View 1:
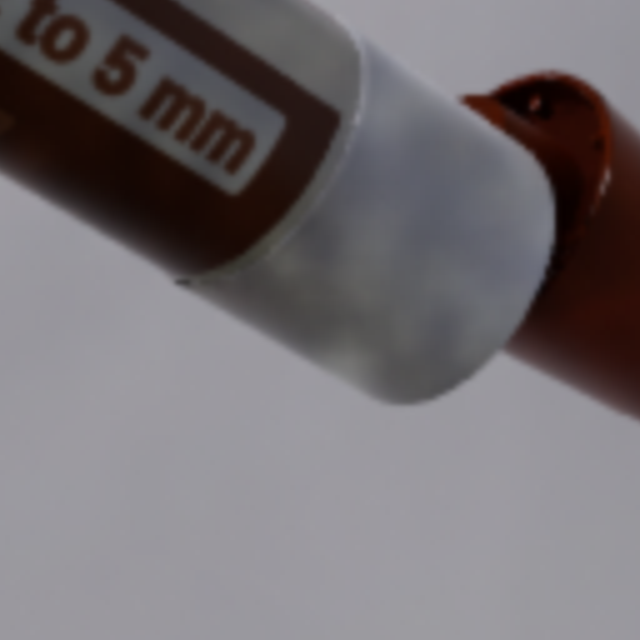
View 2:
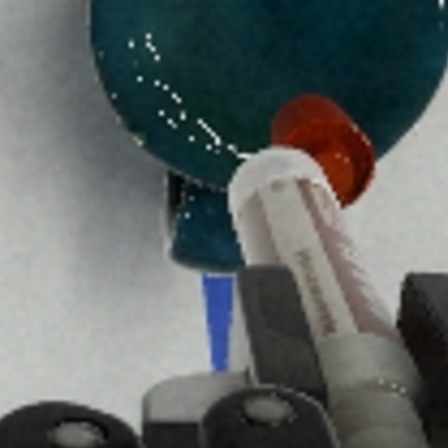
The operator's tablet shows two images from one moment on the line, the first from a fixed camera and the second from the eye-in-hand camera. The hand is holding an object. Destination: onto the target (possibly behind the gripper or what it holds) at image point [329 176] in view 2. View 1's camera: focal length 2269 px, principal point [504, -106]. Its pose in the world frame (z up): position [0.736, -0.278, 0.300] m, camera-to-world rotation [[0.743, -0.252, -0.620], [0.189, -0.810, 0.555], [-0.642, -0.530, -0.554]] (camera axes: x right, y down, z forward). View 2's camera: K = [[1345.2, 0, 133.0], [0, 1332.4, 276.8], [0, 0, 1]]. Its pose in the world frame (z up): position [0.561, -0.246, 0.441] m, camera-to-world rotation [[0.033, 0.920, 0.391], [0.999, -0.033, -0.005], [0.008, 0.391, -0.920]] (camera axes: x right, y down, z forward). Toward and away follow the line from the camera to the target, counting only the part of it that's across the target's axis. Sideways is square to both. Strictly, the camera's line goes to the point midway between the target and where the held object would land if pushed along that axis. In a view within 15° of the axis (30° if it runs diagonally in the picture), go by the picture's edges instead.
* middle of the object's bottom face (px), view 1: [447, 271]
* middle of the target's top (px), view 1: [446, 153]
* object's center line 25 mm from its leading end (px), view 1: [143, 73]
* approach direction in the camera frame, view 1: [0.64, 0.53, 0.55]
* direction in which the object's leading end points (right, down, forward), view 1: [0.66, 0.53, 0.54]
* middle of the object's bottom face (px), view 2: [278, 194]
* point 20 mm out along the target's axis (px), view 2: [346, 215]
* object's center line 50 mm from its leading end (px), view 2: [317, 300]
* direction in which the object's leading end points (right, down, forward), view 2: [-0.01, -0.37, 0.93]
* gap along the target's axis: 0 mm
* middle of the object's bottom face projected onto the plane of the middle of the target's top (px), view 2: [278, 193]
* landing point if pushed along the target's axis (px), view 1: [451, 274]

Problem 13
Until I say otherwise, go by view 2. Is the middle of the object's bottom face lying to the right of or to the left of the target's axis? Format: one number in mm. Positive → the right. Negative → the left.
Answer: -10

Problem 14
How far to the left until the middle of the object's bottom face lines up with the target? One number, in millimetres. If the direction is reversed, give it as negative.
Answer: -10

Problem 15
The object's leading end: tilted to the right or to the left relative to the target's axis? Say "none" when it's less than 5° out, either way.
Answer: none

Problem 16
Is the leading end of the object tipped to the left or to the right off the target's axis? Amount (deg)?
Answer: left, 1°

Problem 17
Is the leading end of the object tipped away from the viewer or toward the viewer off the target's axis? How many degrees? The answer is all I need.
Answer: away, 1°

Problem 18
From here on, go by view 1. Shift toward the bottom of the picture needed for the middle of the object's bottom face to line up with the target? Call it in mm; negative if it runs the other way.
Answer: -6

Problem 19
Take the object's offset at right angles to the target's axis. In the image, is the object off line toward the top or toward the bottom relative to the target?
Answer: Toward the bottom

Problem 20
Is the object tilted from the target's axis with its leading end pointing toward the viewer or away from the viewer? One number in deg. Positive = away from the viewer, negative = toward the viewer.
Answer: -1

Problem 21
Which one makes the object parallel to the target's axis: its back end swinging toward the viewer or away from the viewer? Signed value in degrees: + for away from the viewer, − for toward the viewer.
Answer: -1
